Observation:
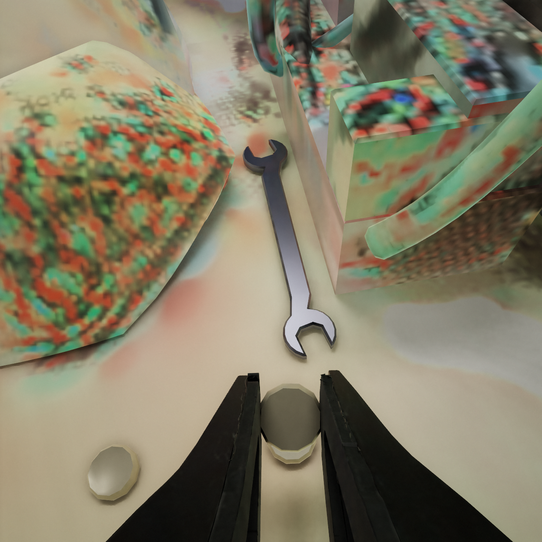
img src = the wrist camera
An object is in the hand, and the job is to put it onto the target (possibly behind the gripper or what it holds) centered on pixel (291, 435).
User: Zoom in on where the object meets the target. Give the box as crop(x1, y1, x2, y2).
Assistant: crop(170, 310, 350, 490)
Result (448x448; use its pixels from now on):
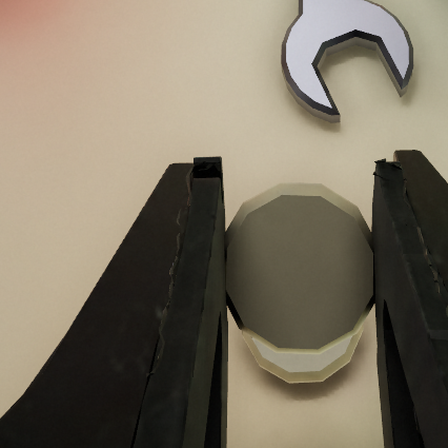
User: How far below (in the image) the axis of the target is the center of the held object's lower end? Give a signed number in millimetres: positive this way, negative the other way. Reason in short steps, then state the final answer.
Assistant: Bottom at (298, 260), target at (301, 311)
Gap along the axis ≈ 32.1 mm
Pushed straight on, it lands at (305, 327)
Its miss has a component of 16.4 px down in the image
Scale that way ≈ 8.23 px/mm
Offset = 16.4 / 8.23 = 2.0 mm
Answer: +2.0
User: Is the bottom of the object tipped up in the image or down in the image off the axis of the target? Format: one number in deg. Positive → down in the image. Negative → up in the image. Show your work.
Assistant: Bottom at (298, 260)
10 mm back along its center line: (301, 285)
If it were straight, that would be at (295, 231)
The difference has a component of 51.1 px down in the image
At about 11.15 px/mm, that's 51.1 / 11.15 = 4.6 mm
Its rear end leans asin(4.6 / 10) = 27° that way, so its bottom points up in the image
Answer: -27
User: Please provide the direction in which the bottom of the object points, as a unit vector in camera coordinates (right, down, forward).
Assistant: [0.02, 0.13, 0.99]
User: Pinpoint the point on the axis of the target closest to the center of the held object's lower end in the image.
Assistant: (293, 240)
